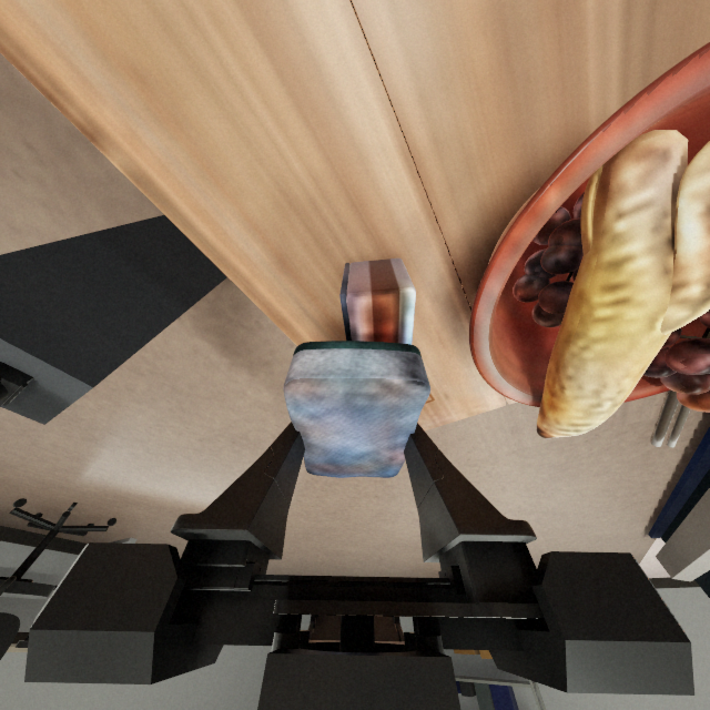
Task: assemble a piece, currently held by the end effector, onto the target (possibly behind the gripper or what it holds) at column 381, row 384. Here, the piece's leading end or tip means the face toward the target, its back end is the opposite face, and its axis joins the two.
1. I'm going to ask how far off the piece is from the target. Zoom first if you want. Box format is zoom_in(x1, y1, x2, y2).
zoom_in(170, 210, 490, 530)
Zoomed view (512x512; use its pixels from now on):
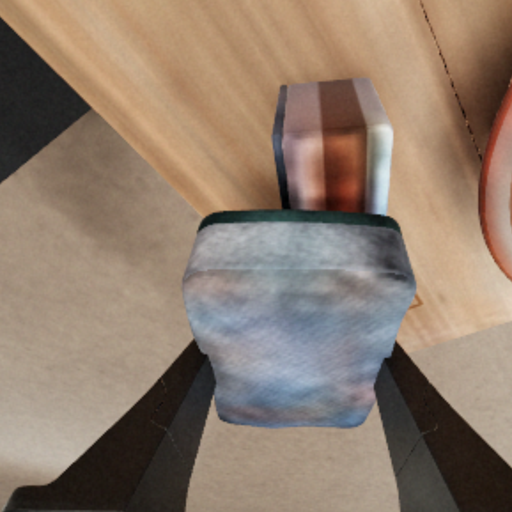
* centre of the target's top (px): (337, 279)
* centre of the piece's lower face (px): (296, 309)
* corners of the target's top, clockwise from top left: (269, 136), (395, 125), (377, 363), (304, 366)
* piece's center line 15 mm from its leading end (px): (295, 342)
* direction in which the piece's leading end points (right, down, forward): [0.01, -0.67, 0.74]
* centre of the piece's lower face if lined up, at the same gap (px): (339, 305)
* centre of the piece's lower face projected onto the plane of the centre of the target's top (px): (296, 283)
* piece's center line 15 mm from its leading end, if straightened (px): (295, 341)

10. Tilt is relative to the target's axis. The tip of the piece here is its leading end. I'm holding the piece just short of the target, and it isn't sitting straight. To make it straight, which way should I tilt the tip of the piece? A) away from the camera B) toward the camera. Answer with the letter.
A

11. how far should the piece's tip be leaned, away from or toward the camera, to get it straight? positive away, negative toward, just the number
+3.1°

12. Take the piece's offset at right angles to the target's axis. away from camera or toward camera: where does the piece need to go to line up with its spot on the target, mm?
toward camera, 2.3 mm

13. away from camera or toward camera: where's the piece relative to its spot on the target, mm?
away from camera, 2.3 mm

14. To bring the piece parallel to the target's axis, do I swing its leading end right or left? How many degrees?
0.2° right

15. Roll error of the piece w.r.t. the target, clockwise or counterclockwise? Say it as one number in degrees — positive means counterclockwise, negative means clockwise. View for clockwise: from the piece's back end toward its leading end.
-6.5

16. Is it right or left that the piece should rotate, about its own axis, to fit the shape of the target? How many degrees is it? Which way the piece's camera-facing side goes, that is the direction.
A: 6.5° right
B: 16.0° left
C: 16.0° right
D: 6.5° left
D
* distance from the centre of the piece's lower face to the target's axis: 18.1 mm
